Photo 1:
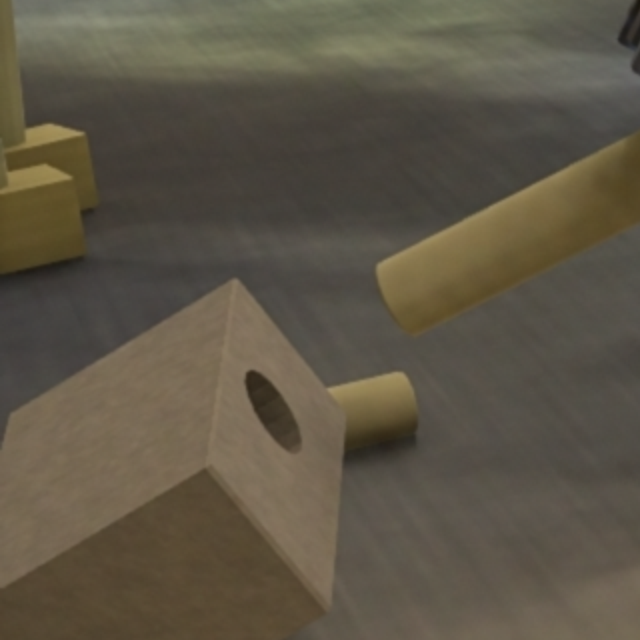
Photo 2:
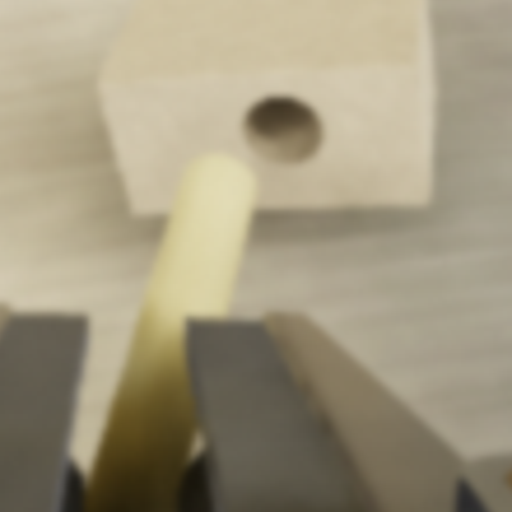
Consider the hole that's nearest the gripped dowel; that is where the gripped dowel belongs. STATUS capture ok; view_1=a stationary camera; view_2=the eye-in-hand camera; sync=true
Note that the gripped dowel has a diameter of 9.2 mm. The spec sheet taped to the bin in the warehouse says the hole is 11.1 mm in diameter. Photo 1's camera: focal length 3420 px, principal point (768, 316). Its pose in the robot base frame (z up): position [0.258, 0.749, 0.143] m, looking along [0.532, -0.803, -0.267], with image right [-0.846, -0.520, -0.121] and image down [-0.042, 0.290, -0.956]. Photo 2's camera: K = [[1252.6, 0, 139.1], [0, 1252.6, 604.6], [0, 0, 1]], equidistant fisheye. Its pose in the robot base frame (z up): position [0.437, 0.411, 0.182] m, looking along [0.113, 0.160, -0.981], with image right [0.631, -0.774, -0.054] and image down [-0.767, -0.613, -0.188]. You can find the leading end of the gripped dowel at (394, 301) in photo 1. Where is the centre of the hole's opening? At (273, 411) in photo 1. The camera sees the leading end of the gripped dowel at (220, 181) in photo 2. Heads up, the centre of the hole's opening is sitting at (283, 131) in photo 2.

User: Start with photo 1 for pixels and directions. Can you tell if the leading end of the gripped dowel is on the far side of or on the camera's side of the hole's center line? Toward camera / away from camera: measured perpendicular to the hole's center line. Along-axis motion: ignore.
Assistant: camera's side
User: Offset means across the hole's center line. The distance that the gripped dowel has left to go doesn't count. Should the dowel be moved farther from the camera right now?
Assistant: Yes
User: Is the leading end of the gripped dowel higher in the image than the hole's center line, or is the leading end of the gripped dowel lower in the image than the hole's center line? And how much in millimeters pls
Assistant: higher, 3.8 mm
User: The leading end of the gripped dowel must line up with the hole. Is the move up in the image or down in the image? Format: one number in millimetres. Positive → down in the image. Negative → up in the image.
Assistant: 3.8
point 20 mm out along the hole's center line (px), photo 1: (415, 327)
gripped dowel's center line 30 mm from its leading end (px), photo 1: (625, 184)
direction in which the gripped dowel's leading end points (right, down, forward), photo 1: [-0.88, 0.43, 0.19]
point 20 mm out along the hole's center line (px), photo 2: (264, 213)
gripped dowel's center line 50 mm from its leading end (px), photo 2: (132, 497)
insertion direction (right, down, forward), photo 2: [0.20, -0.80, 0.57]
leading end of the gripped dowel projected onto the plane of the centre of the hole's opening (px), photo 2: (244, 95)
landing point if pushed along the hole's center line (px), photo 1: (240, 393)
